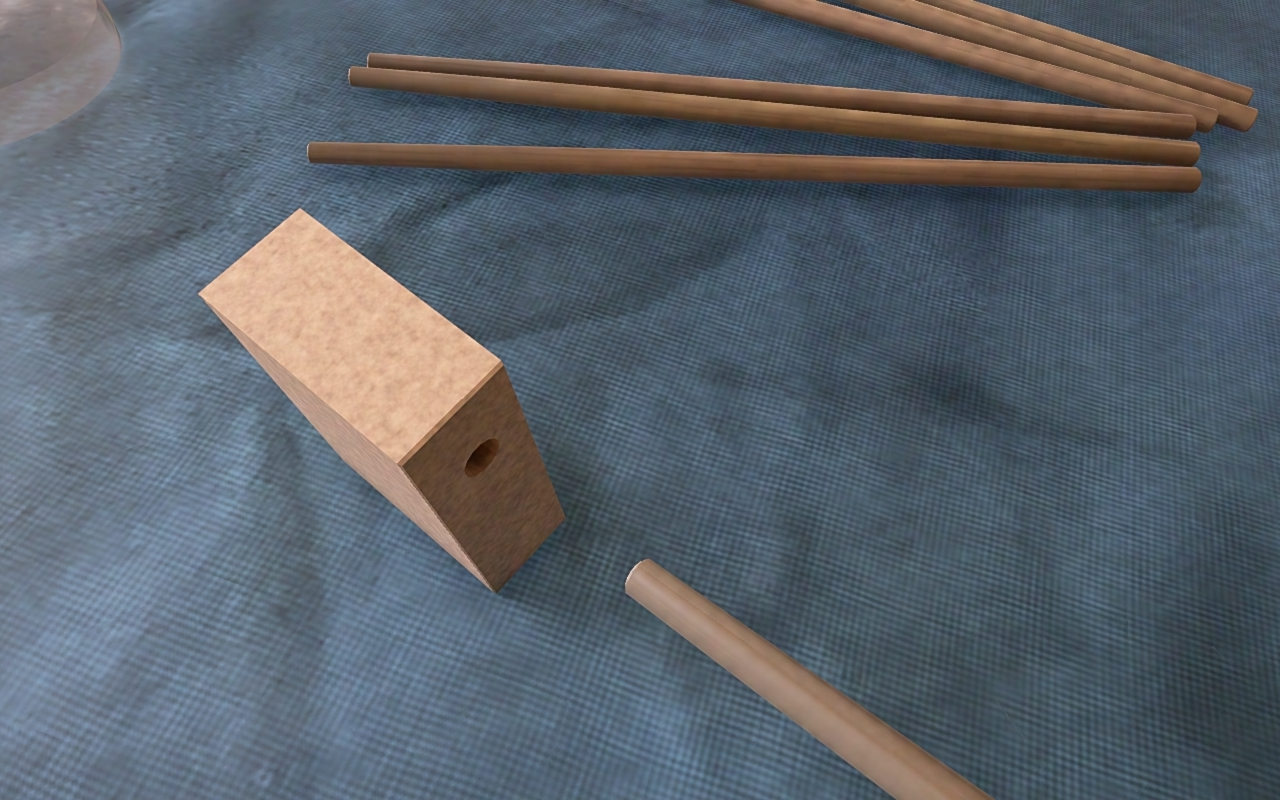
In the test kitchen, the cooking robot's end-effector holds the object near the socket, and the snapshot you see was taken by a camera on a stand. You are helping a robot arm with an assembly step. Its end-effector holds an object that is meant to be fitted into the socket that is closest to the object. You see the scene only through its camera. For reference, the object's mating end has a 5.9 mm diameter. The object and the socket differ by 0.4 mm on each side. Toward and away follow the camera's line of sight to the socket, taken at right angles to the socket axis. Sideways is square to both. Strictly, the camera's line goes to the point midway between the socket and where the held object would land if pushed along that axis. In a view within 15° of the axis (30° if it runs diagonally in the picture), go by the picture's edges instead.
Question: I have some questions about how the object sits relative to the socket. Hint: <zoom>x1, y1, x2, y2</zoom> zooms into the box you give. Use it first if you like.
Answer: <zoom>300, 290, 810, 800</zoom>
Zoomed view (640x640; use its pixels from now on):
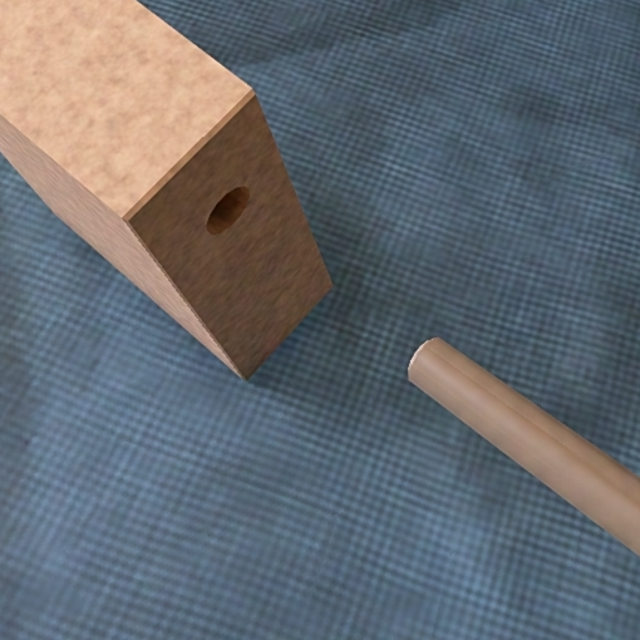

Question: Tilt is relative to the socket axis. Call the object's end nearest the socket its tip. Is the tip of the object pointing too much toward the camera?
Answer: No

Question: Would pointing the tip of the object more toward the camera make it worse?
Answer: No

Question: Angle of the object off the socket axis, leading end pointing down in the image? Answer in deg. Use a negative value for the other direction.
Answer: 2.7

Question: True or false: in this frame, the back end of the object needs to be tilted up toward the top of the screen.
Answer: False

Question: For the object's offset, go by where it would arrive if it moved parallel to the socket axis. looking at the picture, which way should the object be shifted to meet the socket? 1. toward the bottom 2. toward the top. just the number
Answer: 1

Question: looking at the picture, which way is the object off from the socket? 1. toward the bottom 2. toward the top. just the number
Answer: 2

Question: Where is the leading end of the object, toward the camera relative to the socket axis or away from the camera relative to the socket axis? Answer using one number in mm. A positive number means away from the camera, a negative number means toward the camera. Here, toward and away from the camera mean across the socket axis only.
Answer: -6.3

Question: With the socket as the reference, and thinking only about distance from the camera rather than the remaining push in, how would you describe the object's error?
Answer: Closer to the camera than the target

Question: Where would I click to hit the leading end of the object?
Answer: [421, 356]

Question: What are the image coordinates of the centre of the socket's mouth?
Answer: [228, 210]

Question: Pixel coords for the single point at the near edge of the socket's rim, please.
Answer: [217, 202]

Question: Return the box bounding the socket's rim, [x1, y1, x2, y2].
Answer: [206, 186, 249, 234]

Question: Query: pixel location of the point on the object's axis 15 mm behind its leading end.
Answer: [544, 446]

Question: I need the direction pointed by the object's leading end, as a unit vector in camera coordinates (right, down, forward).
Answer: [-0.77, -0.48, 0.42]

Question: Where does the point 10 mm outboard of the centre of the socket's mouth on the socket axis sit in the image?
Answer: [292, 263]

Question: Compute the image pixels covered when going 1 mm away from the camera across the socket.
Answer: 3.9

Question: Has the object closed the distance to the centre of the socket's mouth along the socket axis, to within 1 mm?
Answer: no

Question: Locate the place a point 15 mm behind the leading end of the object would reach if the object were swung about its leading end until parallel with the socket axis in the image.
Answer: [541, 454]

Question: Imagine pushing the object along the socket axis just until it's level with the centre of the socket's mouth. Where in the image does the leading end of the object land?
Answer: [213, 188]
